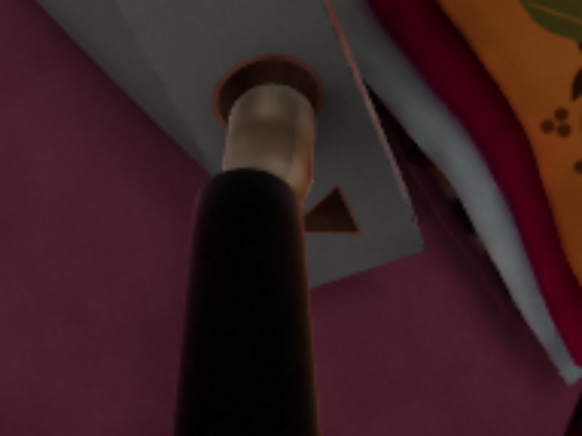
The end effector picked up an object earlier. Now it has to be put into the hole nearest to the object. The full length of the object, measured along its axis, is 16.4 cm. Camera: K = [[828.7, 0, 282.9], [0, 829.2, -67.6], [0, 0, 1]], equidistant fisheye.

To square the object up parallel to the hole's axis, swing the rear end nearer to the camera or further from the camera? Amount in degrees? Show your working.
If it were straight, the object would be seen about 40° from end-on
It's seen about 28° from end-on
Its rear end leans 40 - 28 = 12° nearer to the camera, so its leading end points further from the camera
Answer: Further, 12°
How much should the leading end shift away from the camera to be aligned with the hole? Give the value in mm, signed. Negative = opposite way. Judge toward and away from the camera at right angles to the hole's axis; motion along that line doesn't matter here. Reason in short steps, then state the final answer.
Leading end at (271, 118), hole at (268, 99)
Gap along the axis ≈ 8.3 mm
Pushed straight in, it lands at (269, 100)
Its miss has a component of 0.8 px further from the camera
Scale that way ≈ 2.74 px/mm
Offset = 0.8 / 2.74 = 0.3 mm
Answer: -0.3
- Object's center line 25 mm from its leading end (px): (272, 165)
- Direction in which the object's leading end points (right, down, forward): [-0.02, -0.26, 0.96]
